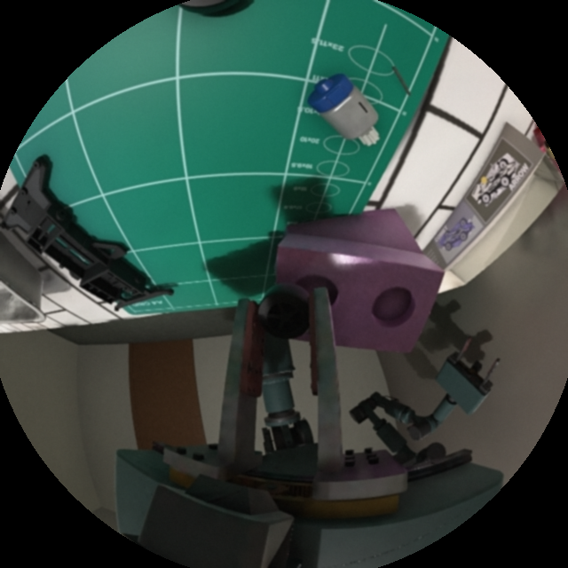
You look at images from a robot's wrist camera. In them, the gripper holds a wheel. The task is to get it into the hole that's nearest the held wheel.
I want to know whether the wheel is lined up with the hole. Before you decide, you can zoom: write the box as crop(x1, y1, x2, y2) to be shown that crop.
crop(240, 210, 420, 390)
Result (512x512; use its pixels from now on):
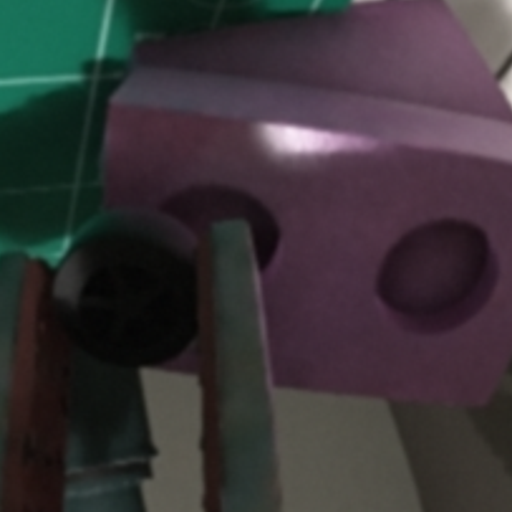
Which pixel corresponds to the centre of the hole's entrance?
(211, 249)
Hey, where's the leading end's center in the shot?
(138, 272)
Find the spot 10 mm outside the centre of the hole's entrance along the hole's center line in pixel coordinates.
(207, 277)
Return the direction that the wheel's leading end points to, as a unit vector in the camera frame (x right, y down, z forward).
[0.18, -0.37, 0.91]
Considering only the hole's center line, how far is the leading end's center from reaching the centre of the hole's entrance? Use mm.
15 mm
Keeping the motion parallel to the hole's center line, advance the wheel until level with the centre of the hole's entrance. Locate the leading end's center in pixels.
(151, 232)
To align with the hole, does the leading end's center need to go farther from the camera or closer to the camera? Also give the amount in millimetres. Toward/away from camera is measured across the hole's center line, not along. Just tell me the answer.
1 mm farther
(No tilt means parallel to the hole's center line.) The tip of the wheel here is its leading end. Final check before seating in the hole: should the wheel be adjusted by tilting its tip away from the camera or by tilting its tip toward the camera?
It should be adjusted by tilting its tip 4.0° toward the camera.
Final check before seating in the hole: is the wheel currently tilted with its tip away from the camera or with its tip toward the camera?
It is tilted with its tip 4.0° away from the camera.
